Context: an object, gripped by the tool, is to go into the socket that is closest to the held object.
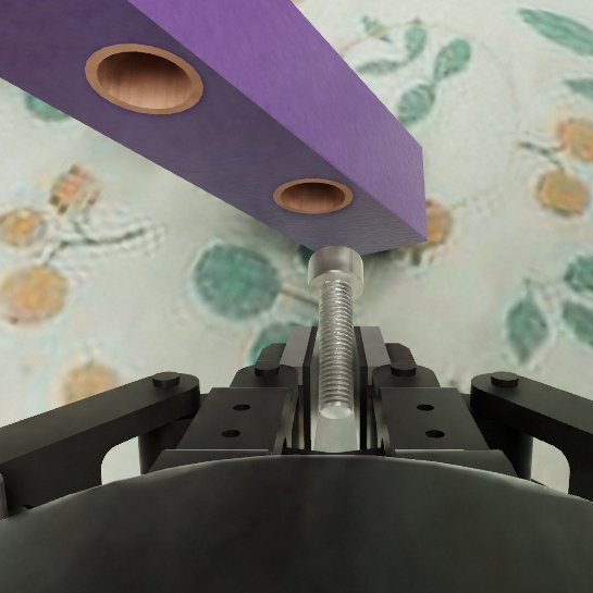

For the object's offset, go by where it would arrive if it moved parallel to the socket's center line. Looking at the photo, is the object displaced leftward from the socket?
No
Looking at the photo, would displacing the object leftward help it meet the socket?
Yes
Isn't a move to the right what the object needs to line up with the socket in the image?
No
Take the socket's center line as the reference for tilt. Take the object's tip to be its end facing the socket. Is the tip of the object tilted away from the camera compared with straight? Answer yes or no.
yes
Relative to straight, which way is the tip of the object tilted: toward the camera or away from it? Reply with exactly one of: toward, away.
away
